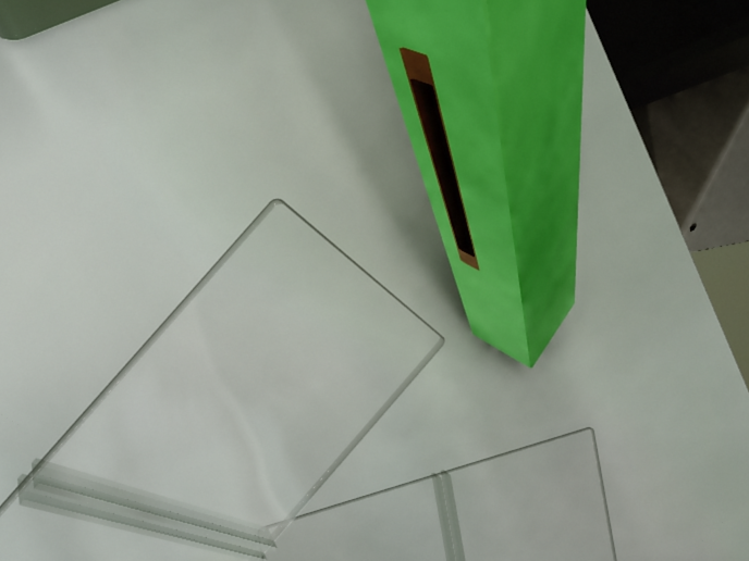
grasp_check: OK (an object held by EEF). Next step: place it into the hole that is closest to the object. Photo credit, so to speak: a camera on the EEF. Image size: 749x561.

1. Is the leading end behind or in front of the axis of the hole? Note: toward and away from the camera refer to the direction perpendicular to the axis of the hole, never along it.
In front

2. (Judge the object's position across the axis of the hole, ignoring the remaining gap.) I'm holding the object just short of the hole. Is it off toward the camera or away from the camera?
It's off toward the camera.

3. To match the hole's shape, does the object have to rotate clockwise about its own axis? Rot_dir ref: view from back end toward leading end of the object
Yes

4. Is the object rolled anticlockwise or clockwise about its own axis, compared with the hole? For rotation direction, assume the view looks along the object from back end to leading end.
Anticlockwise

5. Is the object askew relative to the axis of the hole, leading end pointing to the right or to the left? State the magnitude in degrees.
Right, 3°

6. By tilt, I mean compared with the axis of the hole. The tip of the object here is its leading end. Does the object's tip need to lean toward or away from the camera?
It needs to lean away from the camera.

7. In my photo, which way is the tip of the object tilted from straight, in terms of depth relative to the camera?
Toward the camera

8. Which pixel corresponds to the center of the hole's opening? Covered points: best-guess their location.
[448, 183]

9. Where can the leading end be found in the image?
[375, 278]

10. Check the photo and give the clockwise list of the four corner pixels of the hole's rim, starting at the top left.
[410, 78], [432, 86], [474, 257], [458, 248]

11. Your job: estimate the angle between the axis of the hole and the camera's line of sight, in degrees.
65°

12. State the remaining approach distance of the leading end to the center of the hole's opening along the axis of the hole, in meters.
0.025 m

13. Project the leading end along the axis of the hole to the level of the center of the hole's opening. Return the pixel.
[456, 176]

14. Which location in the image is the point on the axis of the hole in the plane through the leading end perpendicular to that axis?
[370, 282]
